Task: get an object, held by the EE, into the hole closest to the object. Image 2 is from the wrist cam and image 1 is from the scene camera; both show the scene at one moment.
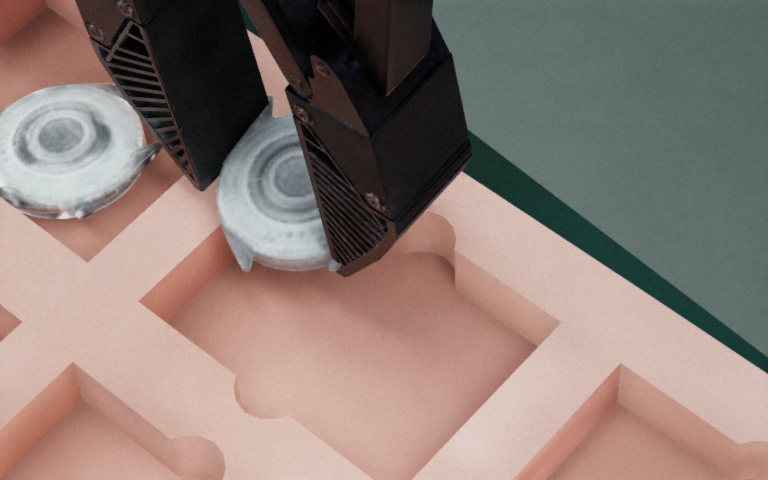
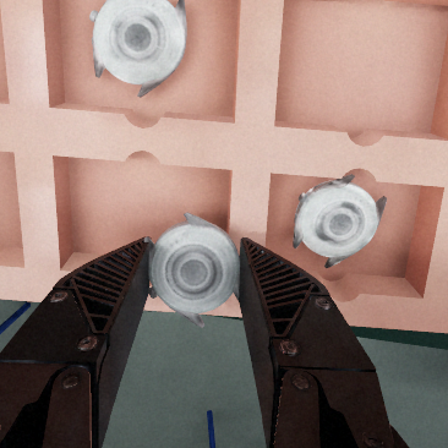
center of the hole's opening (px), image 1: (347, 311)
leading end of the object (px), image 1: (306, 198)
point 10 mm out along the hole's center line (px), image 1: (344, 286)
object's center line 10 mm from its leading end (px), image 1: (298, 177)
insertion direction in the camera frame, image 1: [0.05, 0.62, 0.78]
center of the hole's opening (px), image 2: (144, 221)
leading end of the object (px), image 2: (195, 262)
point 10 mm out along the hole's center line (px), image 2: (139, 232)
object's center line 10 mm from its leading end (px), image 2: (194, 272)
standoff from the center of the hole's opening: 8 mm
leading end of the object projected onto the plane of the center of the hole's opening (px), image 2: (195, 252)
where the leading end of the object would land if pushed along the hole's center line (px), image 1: (309, 219)

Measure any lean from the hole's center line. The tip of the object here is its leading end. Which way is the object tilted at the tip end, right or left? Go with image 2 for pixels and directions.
Right

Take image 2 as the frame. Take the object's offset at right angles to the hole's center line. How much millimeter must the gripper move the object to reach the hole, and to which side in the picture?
28 mm to the left

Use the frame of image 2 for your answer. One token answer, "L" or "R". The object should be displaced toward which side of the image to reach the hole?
L

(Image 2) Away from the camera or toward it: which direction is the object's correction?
Toward the camera.

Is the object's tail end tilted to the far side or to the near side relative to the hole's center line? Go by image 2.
near side
